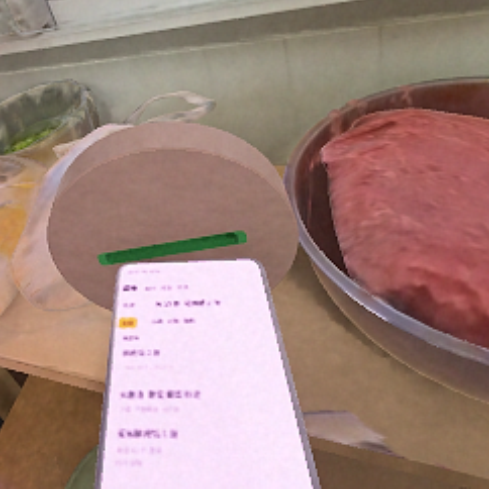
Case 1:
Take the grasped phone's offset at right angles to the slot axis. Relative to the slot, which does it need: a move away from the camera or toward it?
away
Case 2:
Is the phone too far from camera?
No
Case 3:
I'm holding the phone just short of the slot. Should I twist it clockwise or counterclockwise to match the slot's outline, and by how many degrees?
Counterclockwise, 9.9 degrees.
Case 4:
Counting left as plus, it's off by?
-10 mm
